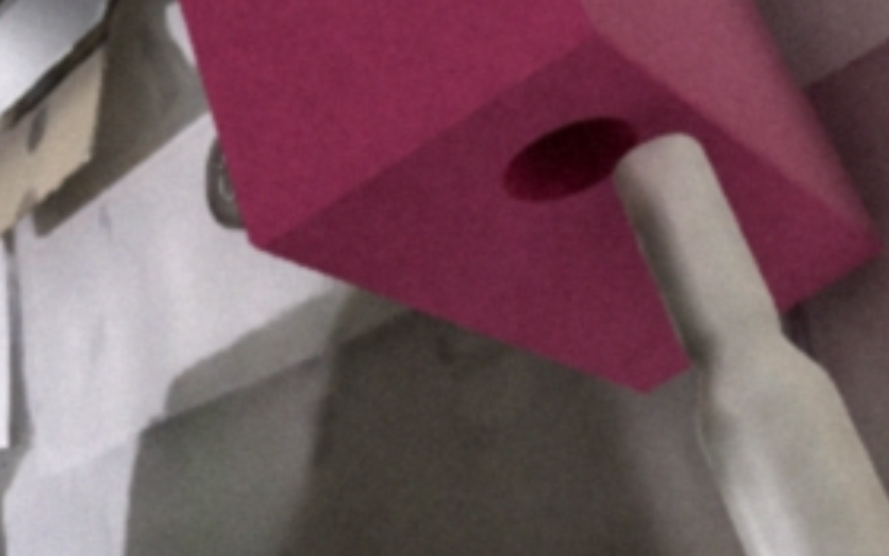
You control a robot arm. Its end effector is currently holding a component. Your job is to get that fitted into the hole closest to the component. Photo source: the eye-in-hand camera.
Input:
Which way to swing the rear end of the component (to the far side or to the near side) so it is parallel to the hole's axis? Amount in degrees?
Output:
far side, 1°
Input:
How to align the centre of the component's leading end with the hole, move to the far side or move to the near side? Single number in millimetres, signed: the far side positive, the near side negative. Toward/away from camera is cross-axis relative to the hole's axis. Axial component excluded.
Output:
0.2
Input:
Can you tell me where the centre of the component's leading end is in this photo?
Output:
x=654, y=158
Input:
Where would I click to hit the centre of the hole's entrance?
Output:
x=570, y=160
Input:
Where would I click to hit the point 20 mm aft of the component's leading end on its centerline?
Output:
x=778, y=439
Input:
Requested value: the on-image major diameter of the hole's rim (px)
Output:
145 px
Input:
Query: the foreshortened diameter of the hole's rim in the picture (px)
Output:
67 px
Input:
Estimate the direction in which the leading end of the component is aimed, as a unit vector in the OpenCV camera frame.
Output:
[-0.38, -0.76, 0.53]
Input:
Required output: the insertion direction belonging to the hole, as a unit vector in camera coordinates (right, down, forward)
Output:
[-0.39, -0.76, 0.52]
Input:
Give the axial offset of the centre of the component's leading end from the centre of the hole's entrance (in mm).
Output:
2.5 mm
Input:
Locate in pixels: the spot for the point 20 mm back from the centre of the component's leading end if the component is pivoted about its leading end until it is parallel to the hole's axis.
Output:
x=781, y=439
